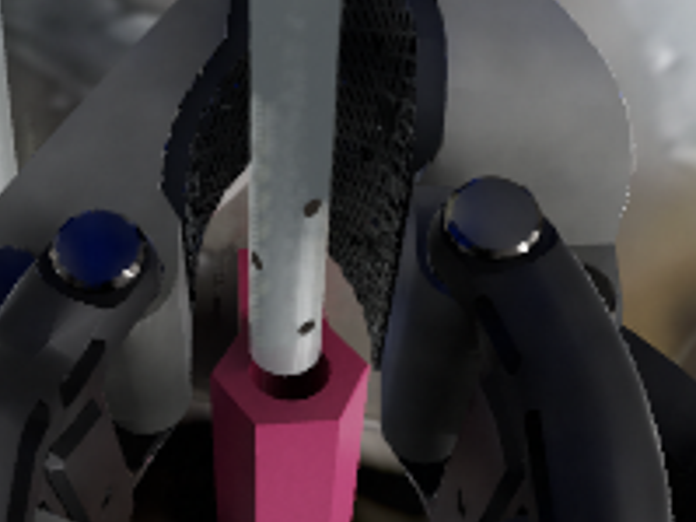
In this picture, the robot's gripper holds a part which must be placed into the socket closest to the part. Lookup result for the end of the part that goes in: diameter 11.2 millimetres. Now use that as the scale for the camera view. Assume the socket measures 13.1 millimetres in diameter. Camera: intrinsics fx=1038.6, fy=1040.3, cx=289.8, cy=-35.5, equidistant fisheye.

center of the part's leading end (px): x=285, y=350
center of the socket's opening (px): x=290, y=369
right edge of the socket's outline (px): x=331, y=370
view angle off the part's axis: 41°
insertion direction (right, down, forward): [-0.02, 0.88, 0.47]
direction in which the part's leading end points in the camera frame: [-0.02, 0.88, 0.47]
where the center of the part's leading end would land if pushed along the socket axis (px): x=284, y=359
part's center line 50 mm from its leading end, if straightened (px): x=292, y=99
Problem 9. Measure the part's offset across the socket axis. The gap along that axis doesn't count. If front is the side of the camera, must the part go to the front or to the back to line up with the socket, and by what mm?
To the front, 2.1 mm.
